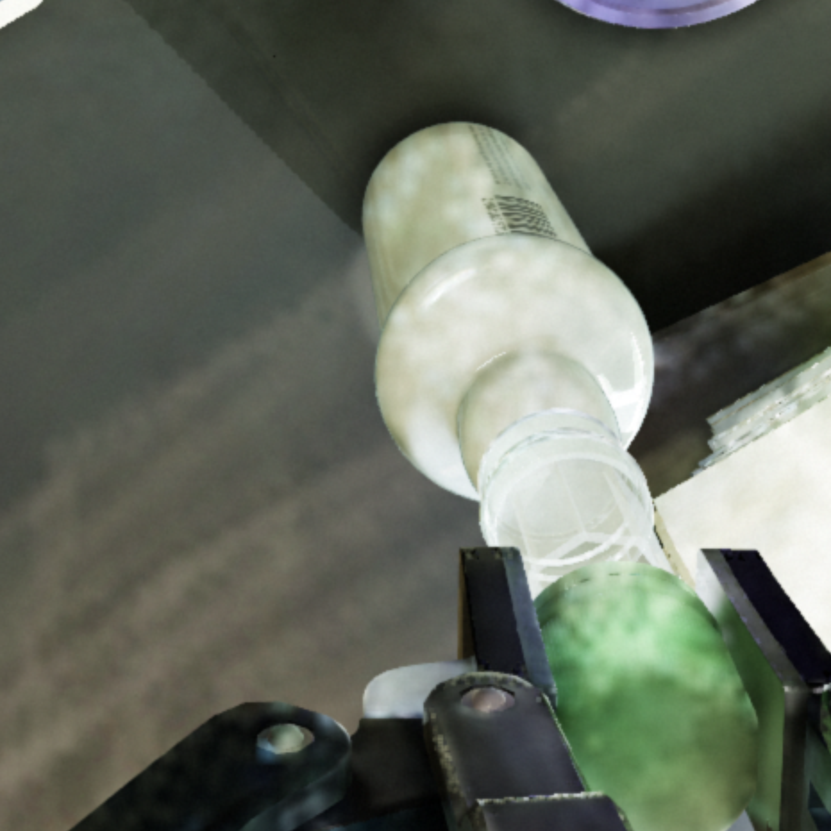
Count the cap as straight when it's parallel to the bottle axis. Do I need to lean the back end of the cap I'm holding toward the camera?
No.
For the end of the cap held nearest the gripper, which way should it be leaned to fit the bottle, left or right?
right
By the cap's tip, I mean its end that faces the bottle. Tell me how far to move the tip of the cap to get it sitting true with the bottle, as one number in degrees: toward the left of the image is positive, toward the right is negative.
2°
